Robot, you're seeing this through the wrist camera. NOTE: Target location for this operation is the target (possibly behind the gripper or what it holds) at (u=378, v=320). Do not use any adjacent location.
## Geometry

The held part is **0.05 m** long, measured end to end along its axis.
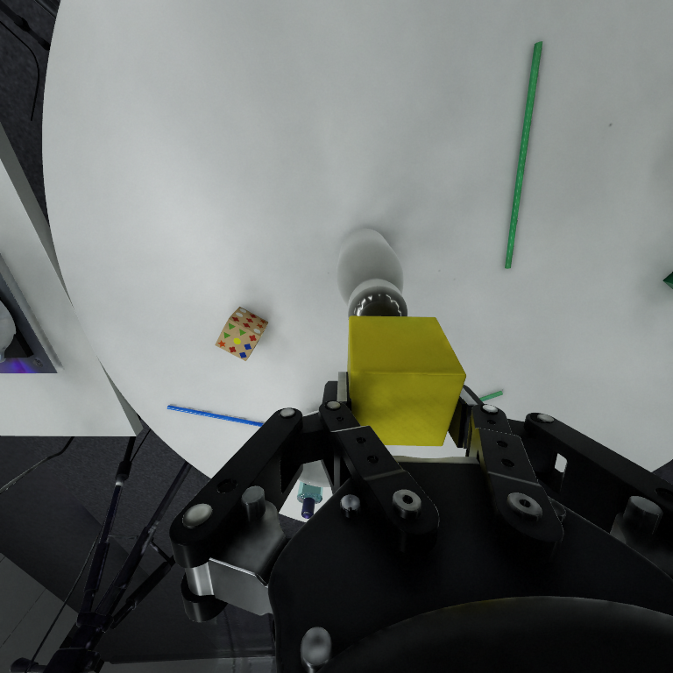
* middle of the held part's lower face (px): (388, 350)
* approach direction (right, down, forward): [0.04, -0.44, 0.89]
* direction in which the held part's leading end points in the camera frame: [0.02, -0.55, 0.83]
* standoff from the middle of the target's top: 31.2 mm
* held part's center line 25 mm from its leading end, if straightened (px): (393, 373)
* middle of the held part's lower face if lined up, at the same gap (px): (383, 340)
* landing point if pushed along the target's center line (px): (383, 328)
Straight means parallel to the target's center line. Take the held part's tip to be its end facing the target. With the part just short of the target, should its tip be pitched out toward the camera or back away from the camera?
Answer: Back away from the camera
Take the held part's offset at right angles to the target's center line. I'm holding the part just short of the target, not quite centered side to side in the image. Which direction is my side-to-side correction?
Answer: Leftward.
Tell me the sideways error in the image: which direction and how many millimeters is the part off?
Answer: Right, 1.5 mm
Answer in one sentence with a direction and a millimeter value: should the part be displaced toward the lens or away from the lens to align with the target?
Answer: It should be displaced 7.4 mm toward the lens.
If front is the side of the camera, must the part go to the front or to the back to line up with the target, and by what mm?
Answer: To the front, 7.4 mm.
